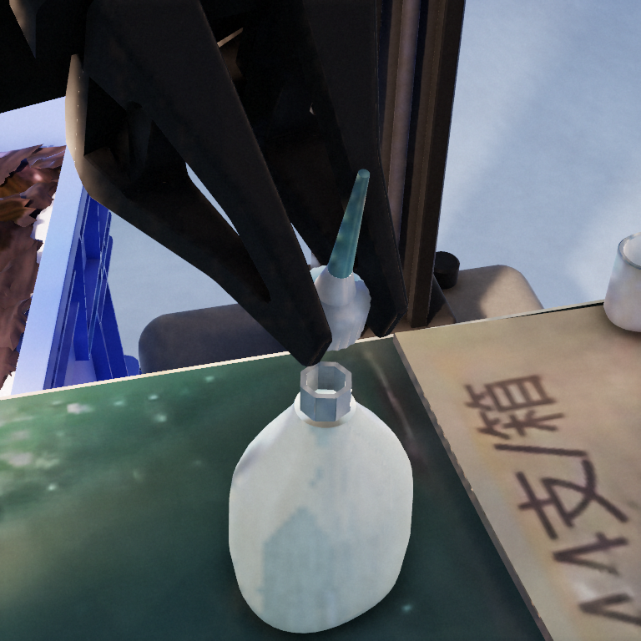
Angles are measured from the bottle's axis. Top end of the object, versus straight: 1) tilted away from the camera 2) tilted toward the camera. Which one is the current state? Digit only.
2
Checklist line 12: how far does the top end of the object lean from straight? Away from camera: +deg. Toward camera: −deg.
-11.7°
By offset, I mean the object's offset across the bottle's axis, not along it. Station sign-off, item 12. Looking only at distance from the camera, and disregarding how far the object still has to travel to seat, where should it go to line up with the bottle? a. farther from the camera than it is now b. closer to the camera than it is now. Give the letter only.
b
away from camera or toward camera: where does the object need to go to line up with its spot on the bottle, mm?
toward camera, 1.7 mm
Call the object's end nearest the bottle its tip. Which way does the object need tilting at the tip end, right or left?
Right
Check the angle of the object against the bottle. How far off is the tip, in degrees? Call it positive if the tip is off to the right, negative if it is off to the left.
-7.3°
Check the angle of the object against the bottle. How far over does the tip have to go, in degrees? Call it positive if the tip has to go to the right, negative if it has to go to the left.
+7.3°
